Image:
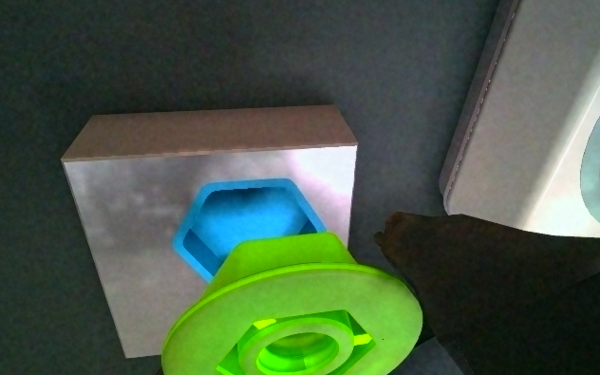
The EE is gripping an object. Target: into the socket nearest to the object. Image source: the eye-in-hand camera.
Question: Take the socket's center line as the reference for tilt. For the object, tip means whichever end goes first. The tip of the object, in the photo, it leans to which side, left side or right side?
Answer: left
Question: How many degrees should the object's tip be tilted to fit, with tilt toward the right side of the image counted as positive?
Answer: 2°
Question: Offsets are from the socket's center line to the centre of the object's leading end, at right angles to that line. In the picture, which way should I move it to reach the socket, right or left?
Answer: left
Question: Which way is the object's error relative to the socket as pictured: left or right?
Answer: Right
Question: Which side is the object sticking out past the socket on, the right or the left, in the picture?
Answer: right
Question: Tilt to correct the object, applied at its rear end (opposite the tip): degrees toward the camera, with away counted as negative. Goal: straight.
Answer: 7°
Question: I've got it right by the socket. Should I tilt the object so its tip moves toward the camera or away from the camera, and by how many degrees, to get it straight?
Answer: Tip away from the camera, 7°
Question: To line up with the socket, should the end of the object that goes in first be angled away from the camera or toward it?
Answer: away
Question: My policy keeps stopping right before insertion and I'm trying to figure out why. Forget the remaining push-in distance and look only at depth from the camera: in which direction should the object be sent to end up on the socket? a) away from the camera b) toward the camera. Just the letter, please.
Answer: a
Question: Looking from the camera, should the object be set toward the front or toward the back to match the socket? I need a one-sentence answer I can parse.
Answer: It should be set toward the back.
